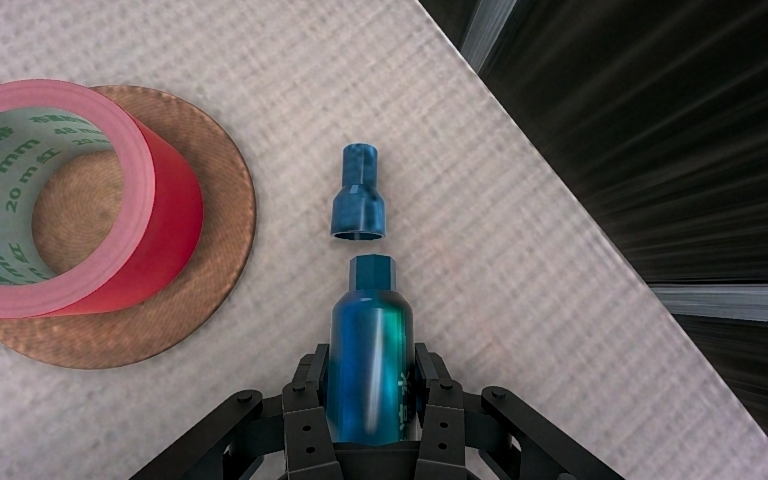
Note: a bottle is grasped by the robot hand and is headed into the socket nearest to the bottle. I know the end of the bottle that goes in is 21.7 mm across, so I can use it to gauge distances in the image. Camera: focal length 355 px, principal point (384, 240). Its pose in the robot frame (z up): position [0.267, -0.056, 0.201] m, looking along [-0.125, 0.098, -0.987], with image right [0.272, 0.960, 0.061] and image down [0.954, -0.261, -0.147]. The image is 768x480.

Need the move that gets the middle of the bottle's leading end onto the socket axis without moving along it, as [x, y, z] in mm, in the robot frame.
[-2.2, -7.4, -0.1]
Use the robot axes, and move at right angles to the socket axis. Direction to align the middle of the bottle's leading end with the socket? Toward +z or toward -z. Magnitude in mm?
Can't tell exactly from this view: probably between 4.0 mm -z and 10.0 mm +z. I'd look again from closer, or from another side.
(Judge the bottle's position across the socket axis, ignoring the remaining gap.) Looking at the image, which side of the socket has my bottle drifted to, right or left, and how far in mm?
Right, 7.7 mm
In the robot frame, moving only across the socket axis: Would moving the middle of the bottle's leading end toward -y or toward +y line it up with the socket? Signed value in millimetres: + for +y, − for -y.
-7.4
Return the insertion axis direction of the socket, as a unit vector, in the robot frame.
[-0.96, 0.28, 0.00]
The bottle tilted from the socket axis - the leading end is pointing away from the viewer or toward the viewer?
Away
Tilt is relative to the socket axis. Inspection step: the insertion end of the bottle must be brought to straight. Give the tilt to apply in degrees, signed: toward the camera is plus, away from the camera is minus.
12°
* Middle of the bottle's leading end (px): (372, 260)
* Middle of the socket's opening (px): (358, 236)
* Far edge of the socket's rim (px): (358, 240)
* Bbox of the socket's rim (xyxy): [334, 232, 382, 240]
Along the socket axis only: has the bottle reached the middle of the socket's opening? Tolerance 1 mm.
No
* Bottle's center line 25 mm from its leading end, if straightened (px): (372, 310)
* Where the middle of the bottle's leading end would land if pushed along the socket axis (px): (373, 236)
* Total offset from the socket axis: 7.7 mm
